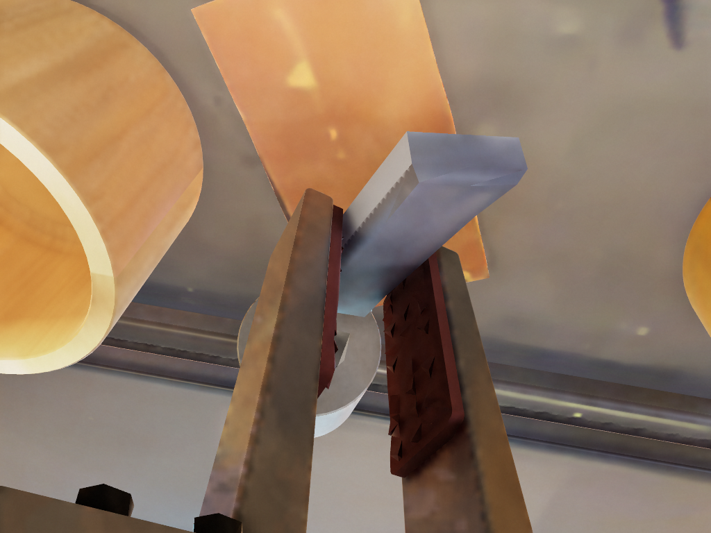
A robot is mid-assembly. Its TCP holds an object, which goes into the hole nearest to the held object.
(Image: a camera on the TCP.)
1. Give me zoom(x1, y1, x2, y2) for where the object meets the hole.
zoom(280, 140, 570, 430)
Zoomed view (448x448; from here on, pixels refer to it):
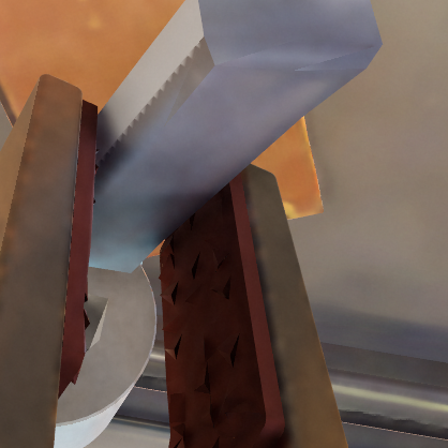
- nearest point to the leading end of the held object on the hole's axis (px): (55, 268)
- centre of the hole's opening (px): (47, 312)
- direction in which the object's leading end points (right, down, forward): [-0.43, 0.46, 0.77]
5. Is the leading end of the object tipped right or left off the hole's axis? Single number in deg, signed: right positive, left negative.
-17.0
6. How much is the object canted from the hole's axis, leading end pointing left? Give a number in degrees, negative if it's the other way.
+17.0
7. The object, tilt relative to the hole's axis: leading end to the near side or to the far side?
near side
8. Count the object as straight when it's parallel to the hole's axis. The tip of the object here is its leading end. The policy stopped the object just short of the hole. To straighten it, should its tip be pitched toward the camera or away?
Its tip should be pitched away from the camera.
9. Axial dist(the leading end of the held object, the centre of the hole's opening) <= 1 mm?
no
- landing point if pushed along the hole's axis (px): (68, 292)
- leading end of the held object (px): (79, 245)
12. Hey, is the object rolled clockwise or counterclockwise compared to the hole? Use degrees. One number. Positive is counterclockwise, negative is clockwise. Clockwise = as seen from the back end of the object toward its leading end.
+15.1
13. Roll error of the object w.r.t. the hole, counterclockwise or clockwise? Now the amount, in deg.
counterclockwise, 15.1 deg
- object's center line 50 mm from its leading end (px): (292, 21)
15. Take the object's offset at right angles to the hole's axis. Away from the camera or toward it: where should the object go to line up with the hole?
Toward it
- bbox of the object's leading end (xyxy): [22, 211, 135, 278]
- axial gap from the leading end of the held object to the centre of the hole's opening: 20.1 mm
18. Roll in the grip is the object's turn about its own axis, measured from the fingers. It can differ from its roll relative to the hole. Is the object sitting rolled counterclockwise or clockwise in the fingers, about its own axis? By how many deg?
counterclockwise, 14.9 deg
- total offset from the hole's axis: 4.8 mm
